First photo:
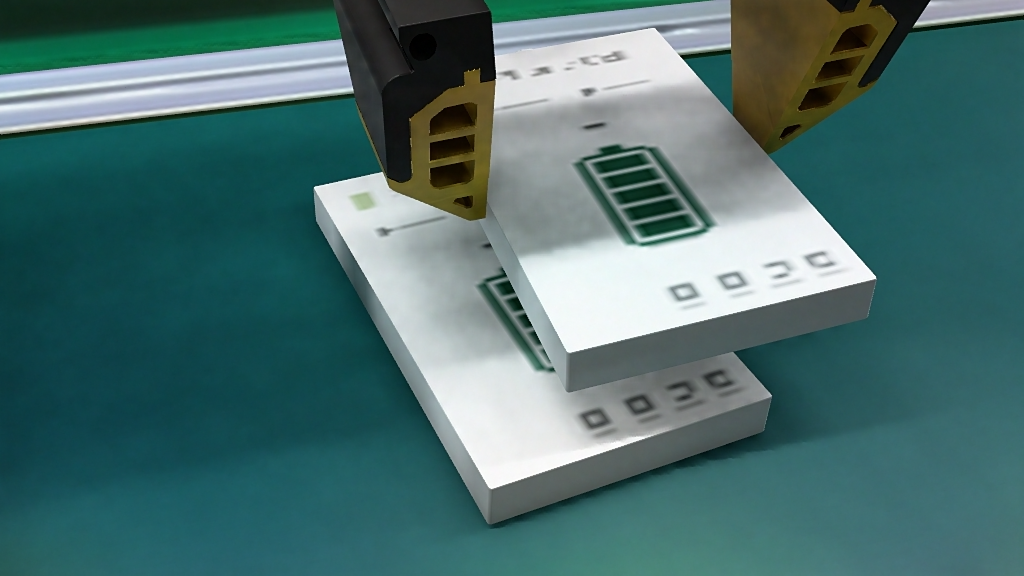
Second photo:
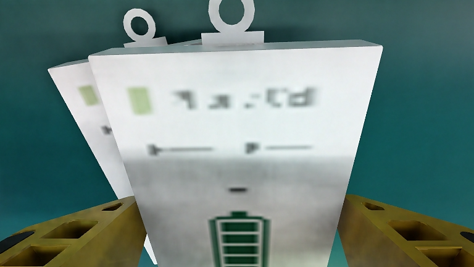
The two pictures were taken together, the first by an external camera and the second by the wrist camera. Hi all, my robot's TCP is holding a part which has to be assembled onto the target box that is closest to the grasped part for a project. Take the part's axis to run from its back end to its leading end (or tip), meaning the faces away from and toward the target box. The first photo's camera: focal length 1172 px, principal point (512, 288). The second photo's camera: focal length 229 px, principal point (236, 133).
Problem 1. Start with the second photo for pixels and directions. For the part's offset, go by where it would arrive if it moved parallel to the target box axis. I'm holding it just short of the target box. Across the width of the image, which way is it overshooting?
To the right.
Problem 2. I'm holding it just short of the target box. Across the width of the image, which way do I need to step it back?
To the left.
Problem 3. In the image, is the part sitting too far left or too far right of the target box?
Right
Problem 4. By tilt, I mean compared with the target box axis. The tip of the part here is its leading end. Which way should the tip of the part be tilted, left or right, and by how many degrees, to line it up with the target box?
Left, 3 degrees
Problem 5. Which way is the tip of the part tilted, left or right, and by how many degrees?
Right, 3 degrees
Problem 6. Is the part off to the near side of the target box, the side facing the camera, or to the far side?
near
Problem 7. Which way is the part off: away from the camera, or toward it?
toward
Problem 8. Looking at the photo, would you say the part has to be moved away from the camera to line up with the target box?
Yes
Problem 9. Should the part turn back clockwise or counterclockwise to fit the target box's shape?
counterclockwise
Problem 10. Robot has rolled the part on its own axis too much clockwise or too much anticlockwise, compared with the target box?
clockwise
